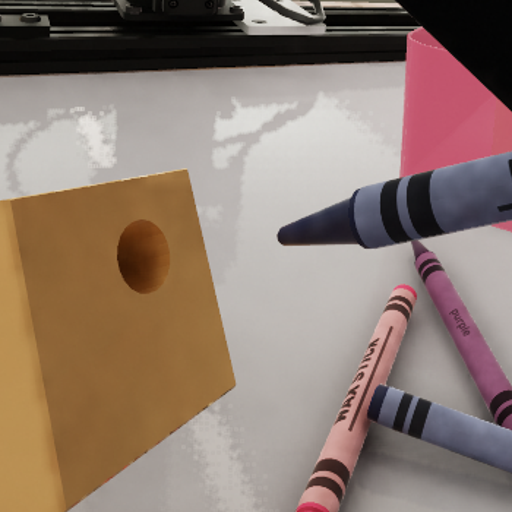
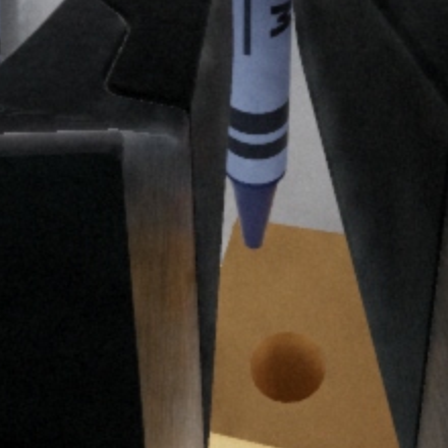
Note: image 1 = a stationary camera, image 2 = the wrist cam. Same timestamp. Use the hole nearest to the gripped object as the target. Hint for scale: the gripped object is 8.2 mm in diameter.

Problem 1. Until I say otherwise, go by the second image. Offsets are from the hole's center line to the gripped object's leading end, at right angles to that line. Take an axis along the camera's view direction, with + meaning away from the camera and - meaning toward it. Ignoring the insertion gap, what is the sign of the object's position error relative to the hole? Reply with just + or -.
+

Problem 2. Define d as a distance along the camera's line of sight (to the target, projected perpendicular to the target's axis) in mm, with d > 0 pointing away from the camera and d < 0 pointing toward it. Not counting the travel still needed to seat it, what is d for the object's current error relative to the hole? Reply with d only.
4.0

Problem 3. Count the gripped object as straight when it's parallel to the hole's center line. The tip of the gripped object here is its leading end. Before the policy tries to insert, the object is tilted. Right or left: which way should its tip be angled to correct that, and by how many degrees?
Right, 7 degrees

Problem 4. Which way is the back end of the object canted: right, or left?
It's canted right.

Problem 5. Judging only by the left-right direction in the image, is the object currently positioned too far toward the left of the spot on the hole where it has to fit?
Yes

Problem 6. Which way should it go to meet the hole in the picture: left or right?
Right

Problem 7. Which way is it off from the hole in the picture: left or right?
Left
